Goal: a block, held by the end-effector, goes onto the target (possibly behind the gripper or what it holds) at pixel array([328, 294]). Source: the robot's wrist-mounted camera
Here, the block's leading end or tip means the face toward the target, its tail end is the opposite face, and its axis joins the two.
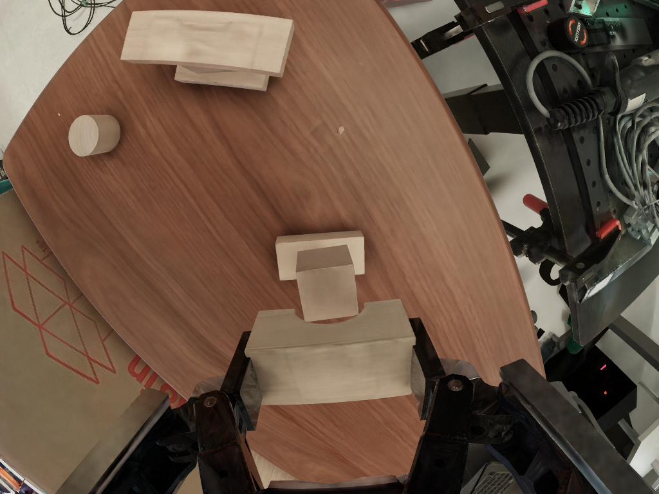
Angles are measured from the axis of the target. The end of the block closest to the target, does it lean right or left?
It leans right.
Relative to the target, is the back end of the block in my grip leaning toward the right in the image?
No
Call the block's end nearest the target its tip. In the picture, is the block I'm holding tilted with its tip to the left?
No
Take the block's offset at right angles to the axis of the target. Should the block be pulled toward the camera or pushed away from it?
pulled
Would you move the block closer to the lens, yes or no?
Yes
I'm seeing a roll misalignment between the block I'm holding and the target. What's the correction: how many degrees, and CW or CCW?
2° CCW
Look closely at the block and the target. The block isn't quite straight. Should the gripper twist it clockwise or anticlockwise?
anticlockwise
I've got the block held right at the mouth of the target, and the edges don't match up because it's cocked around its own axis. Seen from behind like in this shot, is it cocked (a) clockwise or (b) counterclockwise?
a
